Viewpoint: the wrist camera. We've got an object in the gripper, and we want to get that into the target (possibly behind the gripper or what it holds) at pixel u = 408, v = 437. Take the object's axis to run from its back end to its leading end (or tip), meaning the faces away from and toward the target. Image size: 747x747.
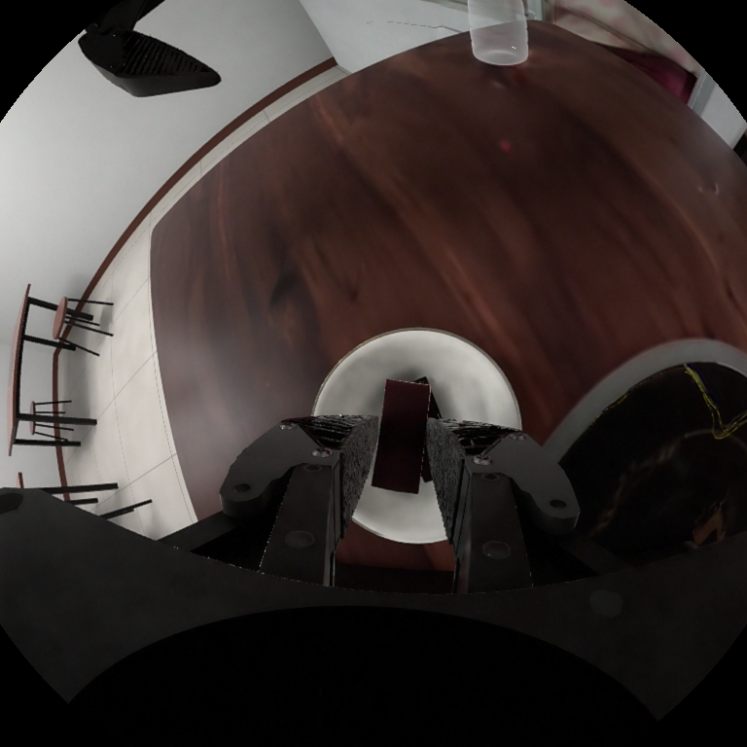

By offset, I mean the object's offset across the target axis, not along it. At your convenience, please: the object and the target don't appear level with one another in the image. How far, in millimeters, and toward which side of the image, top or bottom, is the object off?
Toward the top, 1.0 mm
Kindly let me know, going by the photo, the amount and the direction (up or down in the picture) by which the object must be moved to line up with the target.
Down, 1.0 mm
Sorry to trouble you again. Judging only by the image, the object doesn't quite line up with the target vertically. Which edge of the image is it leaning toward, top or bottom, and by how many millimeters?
Top, 1.0 mm
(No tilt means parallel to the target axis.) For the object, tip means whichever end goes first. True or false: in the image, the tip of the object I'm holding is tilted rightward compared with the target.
False
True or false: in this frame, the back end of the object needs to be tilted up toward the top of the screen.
False
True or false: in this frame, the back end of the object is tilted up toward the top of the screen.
True
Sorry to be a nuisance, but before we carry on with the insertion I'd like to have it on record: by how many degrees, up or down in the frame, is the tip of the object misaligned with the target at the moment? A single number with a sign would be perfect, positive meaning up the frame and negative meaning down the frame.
-7°
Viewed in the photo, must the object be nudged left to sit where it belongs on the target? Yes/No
No
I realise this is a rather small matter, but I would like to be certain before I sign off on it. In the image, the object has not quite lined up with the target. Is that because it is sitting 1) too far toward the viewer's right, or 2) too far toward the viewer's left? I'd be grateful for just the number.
2
